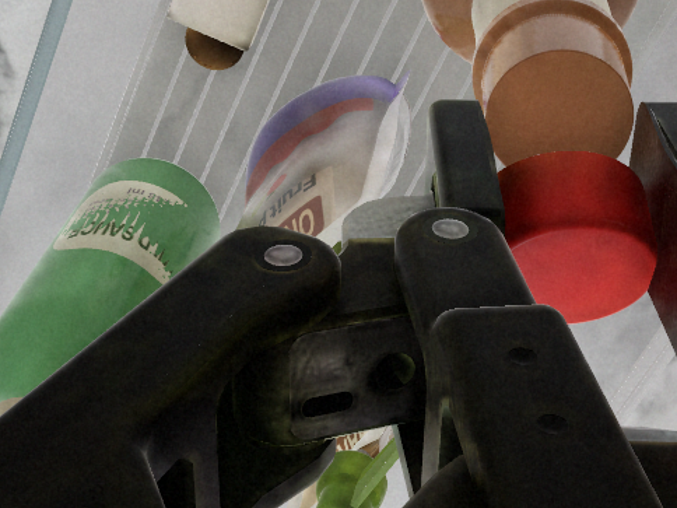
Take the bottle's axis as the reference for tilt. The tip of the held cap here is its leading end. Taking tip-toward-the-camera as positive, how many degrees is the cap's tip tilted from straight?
25 degrees

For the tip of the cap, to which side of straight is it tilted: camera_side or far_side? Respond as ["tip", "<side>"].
["tip", "camera_side"]

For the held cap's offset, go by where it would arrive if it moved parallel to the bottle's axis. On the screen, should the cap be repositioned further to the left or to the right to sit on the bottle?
It should be repositioned further to the right.

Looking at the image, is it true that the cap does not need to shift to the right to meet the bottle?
No

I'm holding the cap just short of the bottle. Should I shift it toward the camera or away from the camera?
I should shift it toward the camera.

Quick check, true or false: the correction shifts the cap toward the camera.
True

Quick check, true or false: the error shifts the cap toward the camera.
False
